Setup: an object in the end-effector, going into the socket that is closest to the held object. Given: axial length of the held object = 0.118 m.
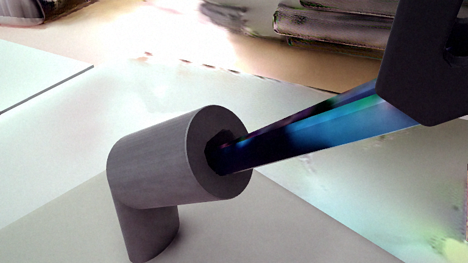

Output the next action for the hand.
Swing the object's rear end 5° toward the bottom of the picture and 2° away from the viewer, pivoting on its leading end. Move the object 4 mm toward the top of the picture and 4 mm away from the viewer. Then slide it straight in.

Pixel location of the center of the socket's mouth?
[223, 151]

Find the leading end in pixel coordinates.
[221, 161]

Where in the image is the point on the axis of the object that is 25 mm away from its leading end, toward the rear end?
[268, 144]

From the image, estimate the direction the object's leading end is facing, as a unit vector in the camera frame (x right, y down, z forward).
[-0.67, 0.29, 0.68]

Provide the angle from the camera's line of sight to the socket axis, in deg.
46

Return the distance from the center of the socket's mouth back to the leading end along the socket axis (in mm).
2

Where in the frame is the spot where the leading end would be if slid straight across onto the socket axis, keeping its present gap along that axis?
[226, 150]

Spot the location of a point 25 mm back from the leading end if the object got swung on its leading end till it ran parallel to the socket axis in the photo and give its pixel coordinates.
[272, 150]

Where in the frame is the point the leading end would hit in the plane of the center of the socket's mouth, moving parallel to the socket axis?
[218, 162]

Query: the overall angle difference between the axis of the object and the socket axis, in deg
6
